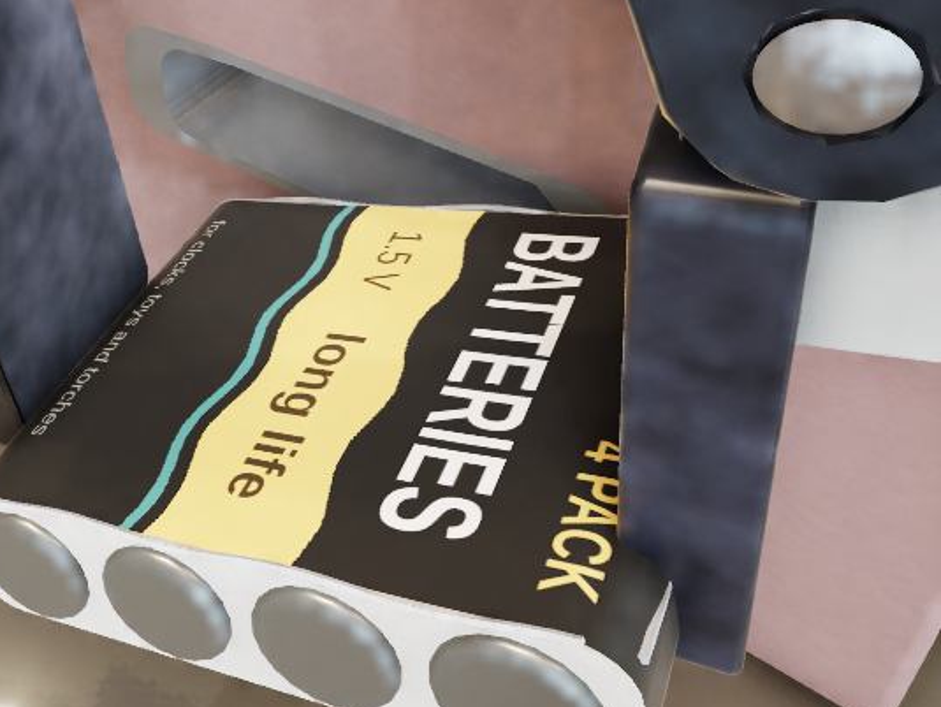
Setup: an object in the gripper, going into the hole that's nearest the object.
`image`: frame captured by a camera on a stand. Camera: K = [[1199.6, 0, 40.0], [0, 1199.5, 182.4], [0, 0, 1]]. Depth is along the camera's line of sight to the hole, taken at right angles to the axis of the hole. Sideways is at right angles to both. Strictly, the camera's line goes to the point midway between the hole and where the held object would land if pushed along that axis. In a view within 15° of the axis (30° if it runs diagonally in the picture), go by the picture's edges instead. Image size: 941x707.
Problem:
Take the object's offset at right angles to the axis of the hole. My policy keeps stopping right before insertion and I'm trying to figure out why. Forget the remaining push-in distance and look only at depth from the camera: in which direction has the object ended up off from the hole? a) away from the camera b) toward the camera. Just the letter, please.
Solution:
b

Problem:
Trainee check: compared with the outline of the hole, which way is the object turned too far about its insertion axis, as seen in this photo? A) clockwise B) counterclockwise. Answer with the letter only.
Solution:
B

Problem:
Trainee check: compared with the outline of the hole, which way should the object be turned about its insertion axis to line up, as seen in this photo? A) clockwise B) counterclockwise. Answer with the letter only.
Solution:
A

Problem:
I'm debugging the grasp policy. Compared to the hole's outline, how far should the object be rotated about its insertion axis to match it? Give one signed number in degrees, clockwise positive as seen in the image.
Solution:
14°

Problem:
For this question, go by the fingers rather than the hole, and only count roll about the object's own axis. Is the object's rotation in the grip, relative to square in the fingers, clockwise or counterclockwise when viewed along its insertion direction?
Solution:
Counterclockwise

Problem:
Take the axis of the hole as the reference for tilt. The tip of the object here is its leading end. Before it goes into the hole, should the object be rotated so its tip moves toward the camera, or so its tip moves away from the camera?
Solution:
It should be rotated so its tip moves toward the camera.

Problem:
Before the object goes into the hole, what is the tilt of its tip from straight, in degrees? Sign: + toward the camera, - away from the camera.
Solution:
-14°

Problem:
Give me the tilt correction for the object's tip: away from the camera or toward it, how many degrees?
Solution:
Toward the camera, 14°

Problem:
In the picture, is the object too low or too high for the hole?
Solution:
It's too low in the picture.

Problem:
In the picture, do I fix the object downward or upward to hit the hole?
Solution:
Fix it upward in the picture.
